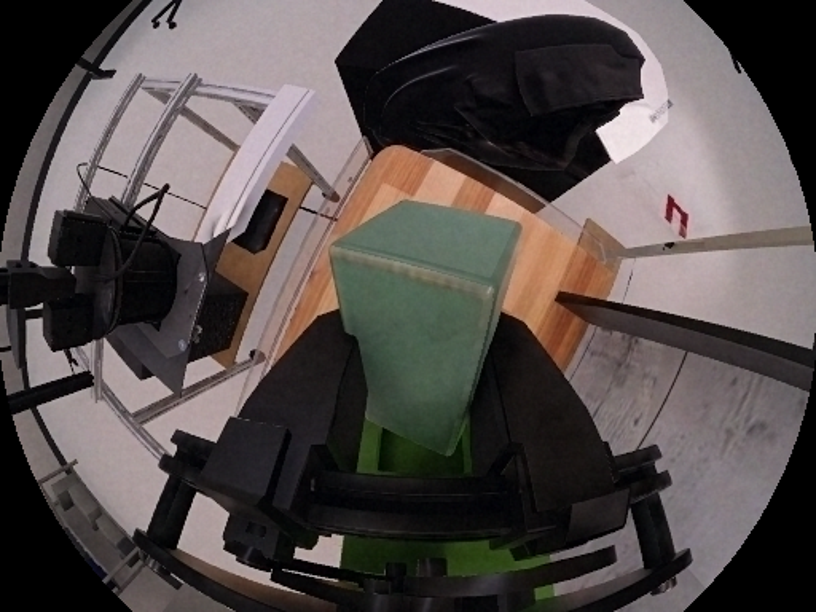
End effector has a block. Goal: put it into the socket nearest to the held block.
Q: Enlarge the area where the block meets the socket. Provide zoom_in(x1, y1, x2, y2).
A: zoom_in(170, 90, 610, 530)
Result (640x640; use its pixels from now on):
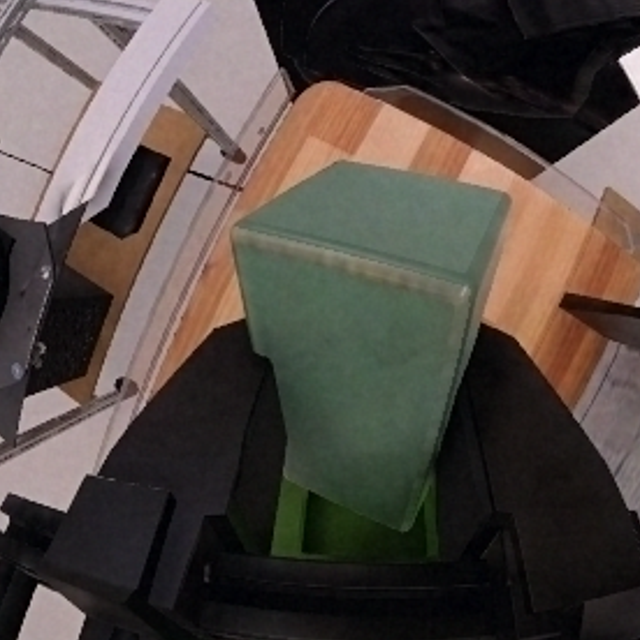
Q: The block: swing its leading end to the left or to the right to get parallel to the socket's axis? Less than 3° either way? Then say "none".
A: none
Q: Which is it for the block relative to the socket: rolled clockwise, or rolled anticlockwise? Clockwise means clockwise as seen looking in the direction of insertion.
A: clockwise
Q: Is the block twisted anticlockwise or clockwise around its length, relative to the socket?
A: clockwise
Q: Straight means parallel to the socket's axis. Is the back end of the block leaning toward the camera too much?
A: Yes
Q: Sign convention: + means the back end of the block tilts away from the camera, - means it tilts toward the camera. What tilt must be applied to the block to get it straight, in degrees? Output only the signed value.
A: +3
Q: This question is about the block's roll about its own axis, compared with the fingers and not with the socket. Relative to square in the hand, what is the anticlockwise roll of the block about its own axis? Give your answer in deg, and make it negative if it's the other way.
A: -25
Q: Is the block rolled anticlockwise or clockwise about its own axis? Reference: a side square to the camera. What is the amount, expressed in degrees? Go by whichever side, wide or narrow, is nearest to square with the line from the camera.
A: clockwise, 21°
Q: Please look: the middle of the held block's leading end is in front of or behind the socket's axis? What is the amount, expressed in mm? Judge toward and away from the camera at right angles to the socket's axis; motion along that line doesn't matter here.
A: behind, 0.2 mm
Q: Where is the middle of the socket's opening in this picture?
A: [367, 498]
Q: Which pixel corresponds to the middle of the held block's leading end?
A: [371, 458]
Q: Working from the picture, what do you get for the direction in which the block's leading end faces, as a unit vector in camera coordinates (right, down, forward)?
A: [0.01, 0.78, 0.63]
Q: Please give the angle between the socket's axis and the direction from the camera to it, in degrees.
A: 28°
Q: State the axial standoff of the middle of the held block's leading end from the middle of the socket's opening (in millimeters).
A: 19.4 mm
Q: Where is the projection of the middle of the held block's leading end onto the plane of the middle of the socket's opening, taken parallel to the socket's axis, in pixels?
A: [366, 497]
